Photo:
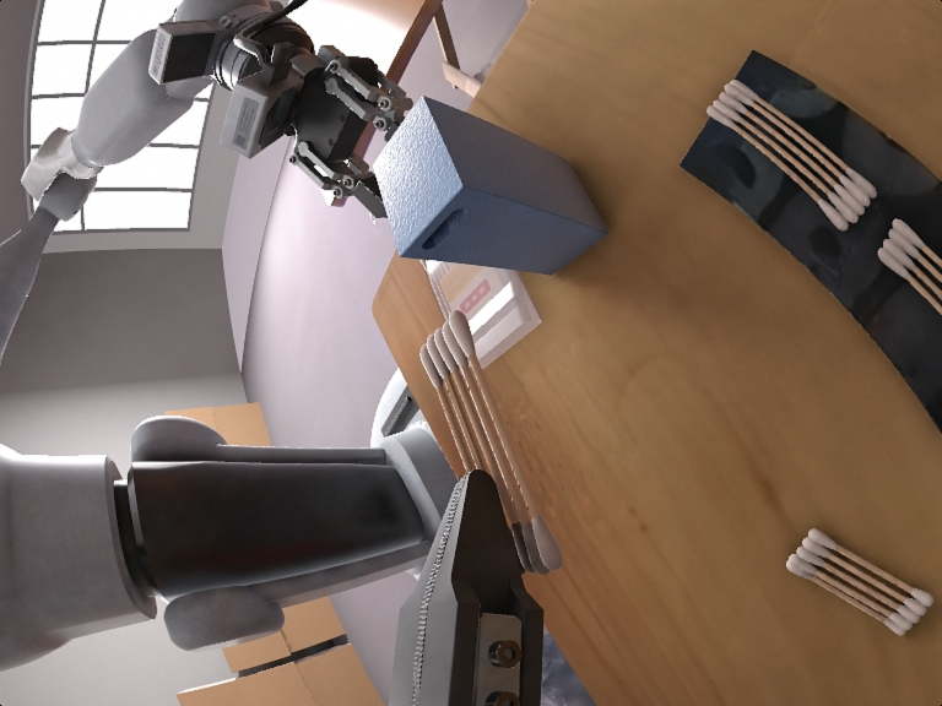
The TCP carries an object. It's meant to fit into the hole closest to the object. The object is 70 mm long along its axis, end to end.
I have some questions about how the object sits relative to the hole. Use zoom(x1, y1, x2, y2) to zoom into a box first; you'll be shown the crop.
zoom(260, 80, 720, 540)
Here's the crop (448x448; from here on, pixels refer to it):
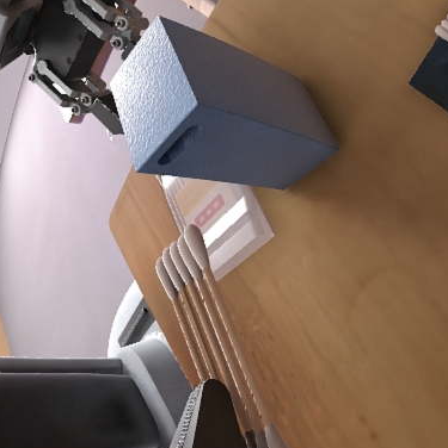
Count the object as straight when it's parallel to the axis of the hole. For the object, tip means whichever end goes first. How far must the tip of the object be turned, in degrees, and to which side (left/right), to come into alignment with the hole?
2 degrees, right
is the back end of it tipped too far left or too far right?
right
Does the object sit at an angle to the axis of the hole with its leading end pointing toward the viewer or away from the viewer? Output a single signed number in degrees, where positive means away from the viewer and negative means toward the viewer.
6
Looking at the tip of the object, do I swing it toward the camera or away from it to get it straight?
Toward
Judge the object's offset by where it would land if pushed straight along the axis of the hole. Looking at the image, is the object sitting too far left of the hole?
Yes
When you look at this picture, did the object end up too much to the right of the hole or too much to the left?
left
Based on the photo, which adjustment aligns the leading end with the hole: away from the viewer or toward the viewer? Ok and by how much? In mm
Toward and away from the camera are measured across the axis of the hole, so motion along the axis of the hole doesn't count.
away, 4 mm
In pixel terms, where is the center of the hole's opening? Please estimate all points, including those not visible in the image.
(179, 146)
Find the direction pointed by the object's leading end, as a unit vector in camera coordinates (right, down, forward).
[-0.35, -0.87, 0.36]
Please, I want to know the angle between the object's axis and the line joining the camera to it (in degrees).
64°
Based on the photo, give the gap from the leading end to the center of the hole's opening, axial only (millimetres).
32 mm
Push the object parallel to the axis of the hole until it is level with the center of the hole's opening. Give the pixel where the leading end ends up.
(145, 150)
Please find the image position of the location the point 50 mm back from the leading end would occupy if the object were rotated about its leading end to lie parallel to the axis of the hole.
(232, 411)
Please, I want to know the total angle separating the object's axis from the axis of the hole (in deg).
6°
